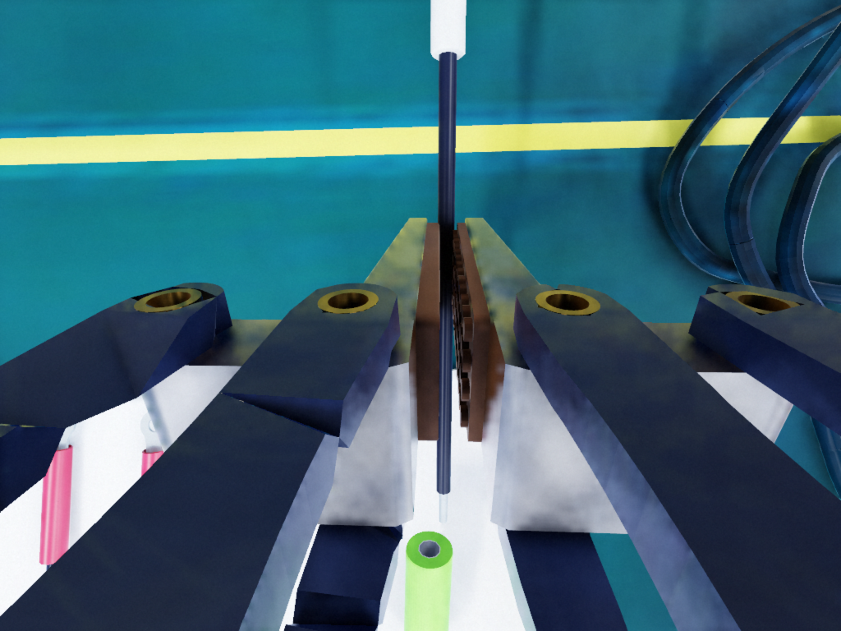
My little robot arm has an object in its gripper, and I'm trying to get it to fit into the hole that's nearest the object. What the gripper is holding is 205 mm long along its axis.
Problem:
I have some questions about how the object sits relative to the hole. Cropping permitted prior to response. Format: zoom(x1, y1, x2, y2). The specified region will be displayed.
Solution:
zoom(390, 430, 550, 590)
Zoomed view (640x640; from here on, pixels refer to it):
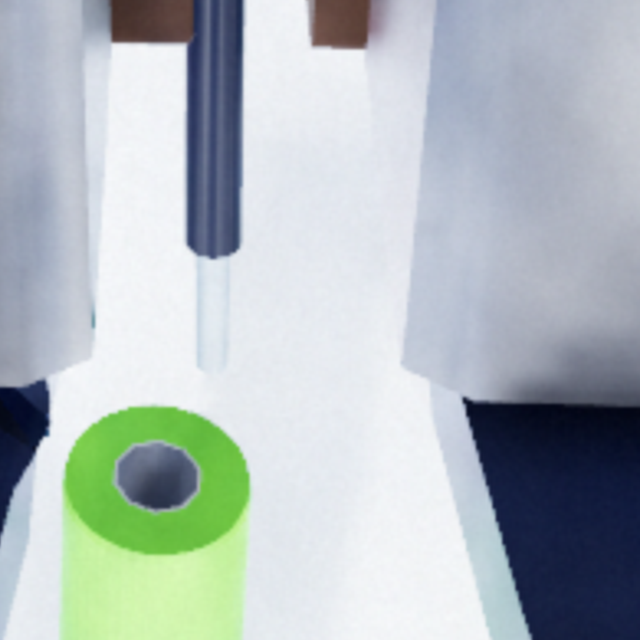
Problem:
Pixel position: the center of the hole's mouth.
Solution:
(157, 475)
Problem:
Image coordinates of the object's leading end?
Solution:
(211, 362)
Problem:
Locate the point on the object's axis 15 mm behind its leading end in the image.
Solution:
(213, 176)
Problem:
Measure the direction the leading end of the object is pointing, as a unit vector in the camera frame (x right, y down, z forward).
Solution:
[0.00, 0.98, 0.22]
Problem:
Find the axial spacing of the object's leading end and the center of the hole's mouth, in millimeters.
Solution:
8.2
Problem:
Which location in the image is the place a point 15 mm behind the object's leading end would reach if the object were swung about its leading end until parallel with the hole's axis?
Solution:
(220, 178)
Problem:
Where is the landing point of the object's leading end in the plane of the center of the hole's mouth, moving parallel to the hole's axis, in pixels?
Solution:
(207, 458)
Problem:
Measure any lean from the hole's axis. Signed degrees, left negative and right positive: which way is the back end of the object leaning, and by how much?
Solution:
-2°
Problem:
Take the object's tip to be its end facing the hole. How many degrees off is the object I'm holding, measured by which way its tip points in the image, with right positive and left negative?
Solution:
2°
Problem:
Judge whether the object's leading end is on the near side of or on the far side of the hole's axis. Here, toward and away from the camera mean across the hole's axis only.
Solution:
far side
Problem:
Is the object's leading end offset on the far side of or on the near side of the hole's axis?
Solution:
far side
